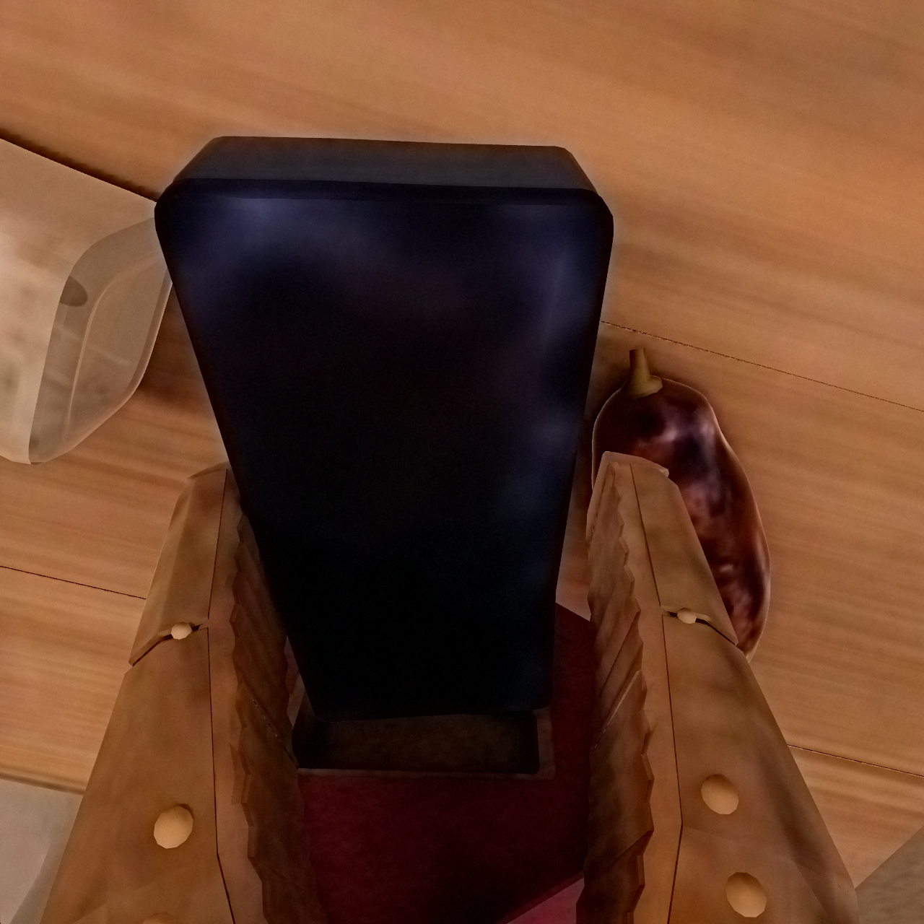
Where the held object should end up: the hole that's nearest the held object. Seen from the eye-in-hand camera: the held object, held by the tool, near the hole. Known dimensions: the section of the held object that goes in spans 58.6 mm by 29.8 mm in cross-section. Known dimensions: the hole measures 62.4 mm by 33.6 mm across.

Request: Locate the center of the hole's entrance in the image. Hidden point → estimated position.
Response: (416, 712)

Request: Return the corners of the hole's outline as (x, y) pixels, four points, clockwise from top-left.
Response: (313, 662), (533, 665), (540, 773), (280, 767)

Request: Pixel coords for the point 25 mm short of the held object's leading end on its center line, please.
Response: (429, 606)

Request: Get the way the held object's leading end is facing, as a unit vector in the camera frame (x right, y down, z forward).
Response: [0.02, 0.77, 0.63]

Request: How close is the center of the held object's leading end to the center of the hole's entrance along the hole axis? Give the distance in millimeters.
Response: 9.5 mm

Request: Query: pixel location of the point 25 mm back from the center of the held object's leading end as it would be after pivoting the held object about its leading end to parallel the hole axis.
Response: (428, 594)

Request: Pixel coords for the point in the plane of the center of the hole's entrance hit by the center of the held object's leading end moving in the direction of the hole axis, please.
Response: (435, 692)

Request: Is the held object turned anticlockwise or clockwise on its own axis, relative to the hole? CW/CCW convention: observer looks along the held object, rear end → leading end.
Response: anticlockwise

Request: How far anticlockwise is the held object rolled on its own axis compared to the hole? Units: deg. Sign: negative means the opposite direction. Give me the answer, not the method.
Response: 6

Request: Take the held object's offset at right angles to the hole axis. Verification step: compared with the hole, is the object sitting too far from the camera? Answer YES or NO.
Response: YES

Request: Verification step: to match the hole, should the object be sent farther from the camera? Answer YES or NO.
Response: NO

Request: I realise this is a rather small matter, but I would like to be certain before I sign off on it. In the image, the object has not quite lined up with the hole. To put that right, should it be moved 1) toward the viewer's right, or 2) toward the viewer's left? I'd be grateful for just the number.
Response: 2

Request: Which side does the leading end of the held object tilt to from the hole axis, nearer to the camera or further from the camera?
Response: further

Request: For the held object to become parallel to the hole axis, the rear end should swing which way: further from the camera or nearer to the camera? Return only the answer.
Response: further

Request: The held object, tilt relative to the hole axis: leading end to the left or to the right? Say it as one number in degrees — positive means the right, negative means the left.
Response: 0

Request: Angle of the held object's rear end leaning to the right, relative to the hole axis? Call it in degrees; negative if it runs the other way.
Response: 0
